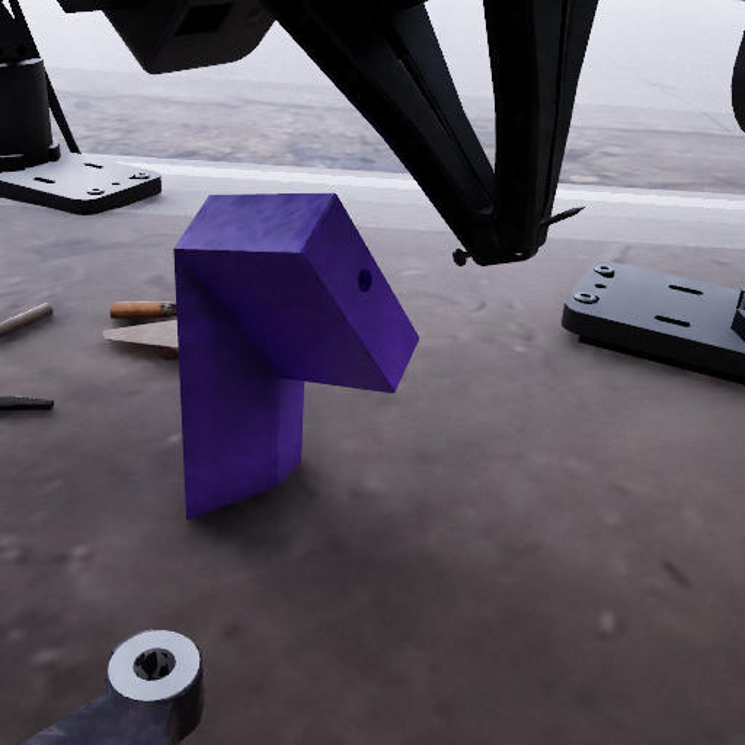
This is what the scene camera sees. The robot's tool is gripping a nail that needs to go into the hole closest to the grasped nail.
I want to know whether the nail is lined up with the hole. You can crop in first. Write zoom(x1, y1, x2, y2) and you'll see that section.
zoom(270, 120, 570, 420)
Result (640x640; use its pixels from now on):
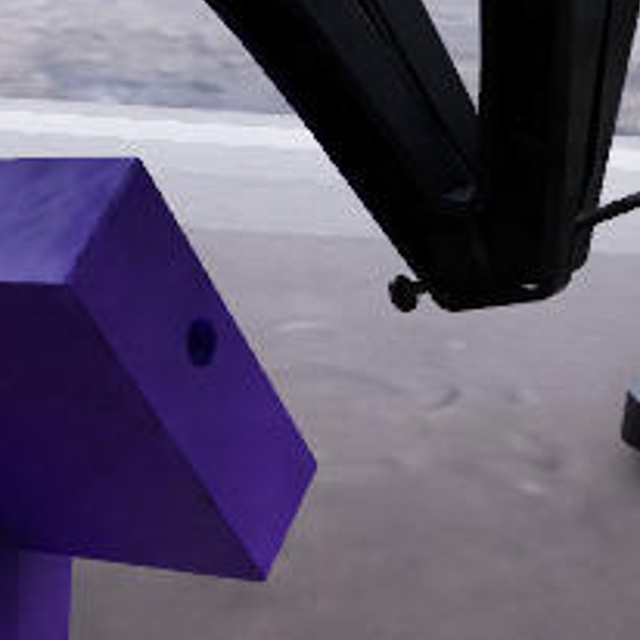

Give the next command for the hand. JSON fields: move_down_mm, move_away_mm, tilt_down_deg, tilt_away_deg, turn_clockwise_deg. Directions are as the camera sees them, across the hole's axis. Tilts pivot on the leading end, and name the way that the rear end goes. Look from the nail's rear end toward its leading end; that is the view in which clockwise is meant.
{"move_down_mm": 6.1, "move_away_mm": -4.9, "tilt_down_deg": 19, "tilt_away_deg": 11, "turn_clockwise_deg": 0}
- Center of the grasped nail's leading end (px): [401, 294]
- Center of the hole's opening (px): [201, 341]
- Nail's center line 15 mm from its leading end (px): [513, 249]
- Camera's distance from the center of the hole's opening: 20.1 cm
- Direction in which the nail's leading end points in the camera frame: [-0.69, 0.21, 0.70]
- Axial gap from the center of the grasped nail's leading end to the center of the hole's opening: 22 mm
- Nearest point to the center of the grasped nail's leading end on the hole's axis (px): [376, 350]
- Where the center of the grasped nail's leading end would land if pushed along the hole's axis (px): [228, 289]
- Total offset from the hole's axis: 8 mm
